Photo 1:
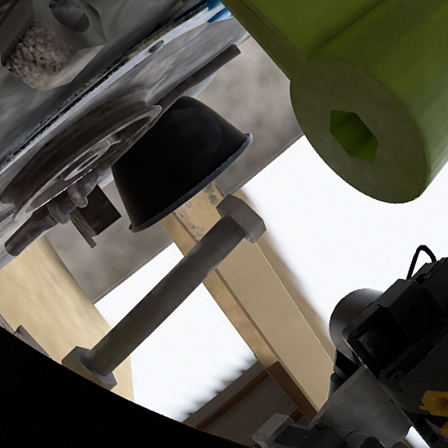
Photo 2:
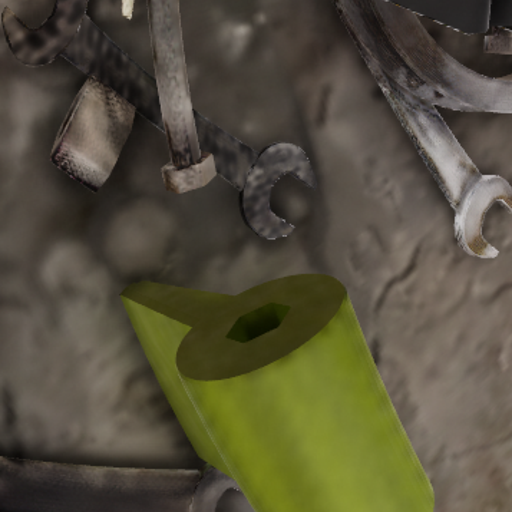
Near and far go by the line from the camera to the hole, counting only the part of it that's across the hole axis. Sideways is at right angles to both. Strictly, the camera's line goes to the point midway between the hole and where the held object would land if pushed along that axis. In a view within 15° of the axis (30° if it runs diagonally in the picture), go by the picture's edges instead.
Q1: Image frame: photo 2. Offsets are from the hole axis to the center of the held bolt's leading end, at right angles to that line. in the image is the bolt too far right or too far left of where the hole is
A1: too far left

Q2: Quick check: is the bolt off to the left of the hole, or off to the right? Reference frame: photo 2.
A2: It's off to the left.

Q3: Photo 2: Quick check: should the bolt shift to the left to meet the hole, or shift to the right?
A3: It should shift to the right.

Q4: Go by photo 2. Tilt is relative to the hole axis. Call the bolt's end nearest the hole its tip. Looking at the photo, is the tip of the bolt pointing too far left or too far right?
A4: It's pointing too far left.
